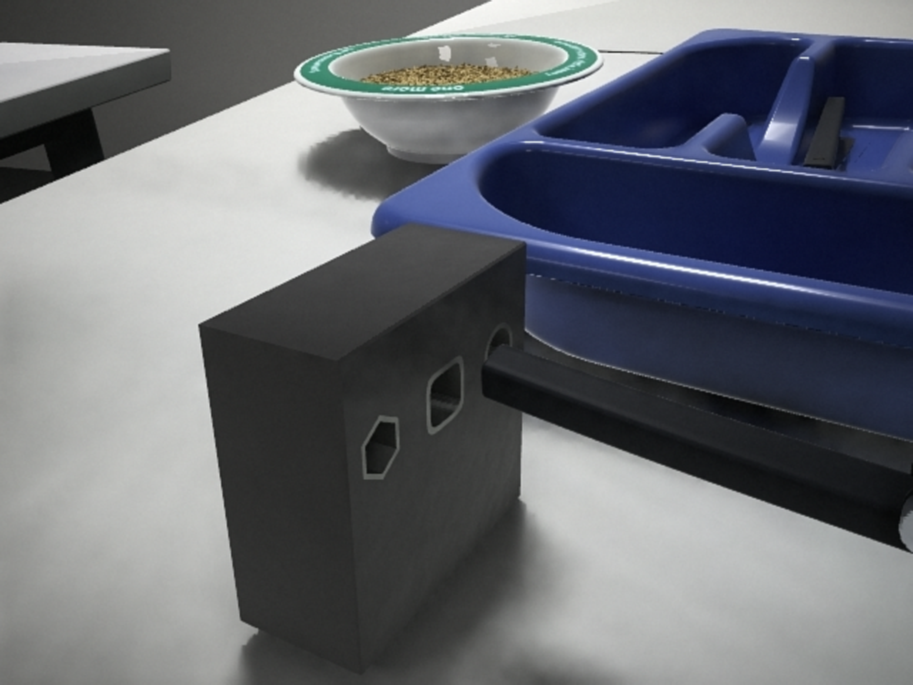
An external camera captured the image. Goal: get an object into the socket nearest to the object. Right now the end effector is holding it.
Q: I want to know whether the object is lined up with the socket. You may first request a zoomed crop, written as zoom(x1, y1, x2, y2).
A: zoom(370, 250, 650, 530)
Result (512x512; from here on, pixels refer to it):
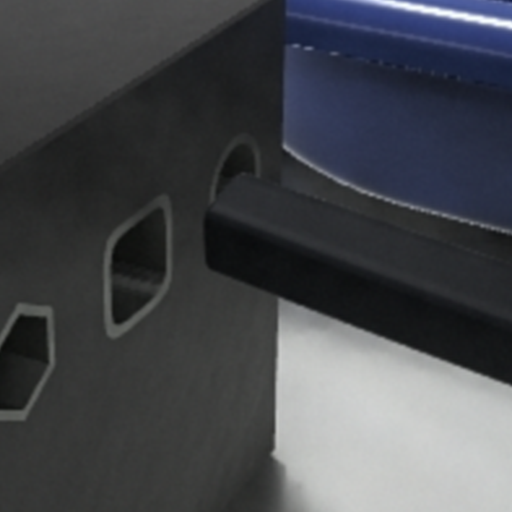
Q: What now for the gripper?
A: Swing the object's tail end 4 degrees toward the top of the picture and 3 degrees nearer to the camera, pivoting on its leading end. Roll it 9 degrees clockwise, as seen from its tail end. Move the object 7.0 mm toward the bottom of the picture and 1.2 mm nearer to the camera. Then push it straight in.
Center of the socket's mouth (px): (139, 266)
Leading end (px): (220, 220)
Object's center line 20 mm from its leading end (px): (392, 275)
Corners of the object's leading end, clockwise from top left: (241, 164), (240, 227), (199, 276), (199, 212)
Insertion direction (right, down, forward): [-0.87, -0.20, 0.46]
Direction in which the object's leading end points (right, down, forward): [-0.87, -0.27, 0.41]
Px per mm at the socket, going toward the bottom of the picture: 9.2
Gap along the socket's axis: 7.6 mm
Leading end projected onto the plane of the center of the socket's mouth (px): (159, 205)
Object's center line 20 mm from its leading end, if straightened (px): (393, 262)
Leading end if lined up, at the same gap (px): (200, 282)
